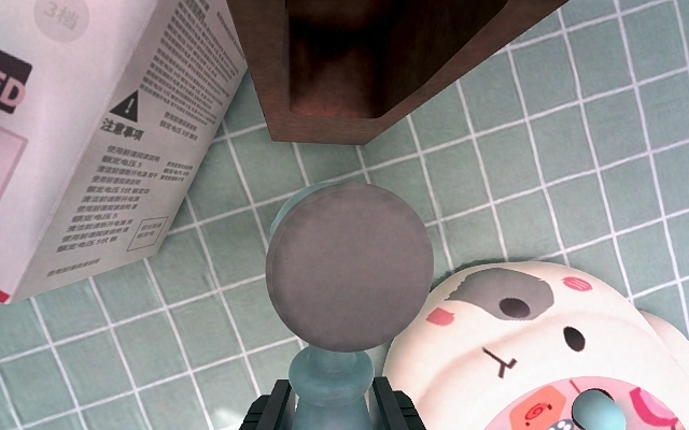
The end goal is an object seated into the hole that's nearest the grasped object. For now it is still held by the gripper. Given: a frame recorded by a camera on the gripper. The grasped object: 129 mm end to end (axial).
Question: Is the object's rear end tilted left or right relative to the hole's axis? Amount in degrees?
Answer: right, 0.1 degrees
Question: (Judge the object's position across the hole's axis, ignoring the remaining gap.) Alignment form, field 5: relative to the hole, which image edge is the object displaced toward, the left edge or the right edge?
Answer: Left edge
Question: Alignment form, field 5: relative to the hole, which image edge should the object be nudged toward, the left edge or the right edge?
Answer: Right edge
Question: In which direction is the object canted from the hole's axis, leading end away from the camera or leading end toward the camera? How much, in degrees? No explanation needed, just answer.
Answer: toward, 0.8 degrees
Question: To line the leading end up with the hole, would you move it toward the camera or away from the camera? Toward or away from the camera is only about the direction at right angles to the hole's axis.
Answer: toward
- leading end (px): x=331, y=181
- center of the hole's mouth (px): x=356, y=78
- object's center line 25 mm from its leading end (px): x=331, y=260
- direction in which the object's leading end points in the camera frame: [0.01, -1.00, -0.08]
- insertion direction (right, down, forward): [0.01, -1.00, -0.06]
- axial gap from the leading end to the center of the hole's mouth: 30 mm
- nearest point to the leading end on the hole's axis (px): x=355, y=181
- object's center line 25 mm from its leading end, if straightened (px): x=330, y=260
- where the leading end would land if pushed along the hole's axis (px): x=331, y=85
